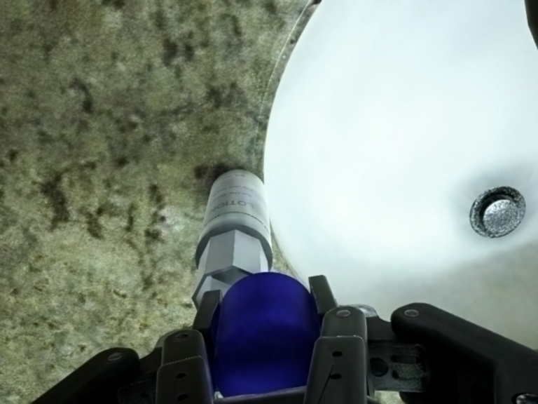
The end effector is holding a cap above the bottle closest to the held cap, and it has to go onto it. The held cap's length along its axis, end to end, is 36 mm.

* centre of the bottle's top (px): (231, 300)
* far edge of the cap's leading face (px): (267, 354)
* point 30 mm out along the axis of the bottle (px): (228, 351)
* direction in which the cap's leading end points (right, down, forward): [-0.02, -0.34, 0.94]
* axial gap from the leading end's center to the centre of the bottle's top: 8 mm
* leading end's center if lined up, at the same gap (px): (230, 312)
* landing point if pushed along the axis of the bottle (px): (266, 303)
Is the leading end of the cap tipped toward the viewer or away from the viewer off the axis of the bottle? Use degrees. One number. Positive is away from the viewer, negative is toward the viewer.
1.2
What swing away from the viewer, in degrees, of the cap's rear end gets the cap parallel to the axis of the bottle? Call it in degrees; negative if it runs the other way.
1.2
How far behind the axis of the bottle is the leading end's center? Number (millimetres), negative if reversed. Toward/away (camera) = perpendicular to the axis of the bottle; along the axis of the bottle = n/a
1
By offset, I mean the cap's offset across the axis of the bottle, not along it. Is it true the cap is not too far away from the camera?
No
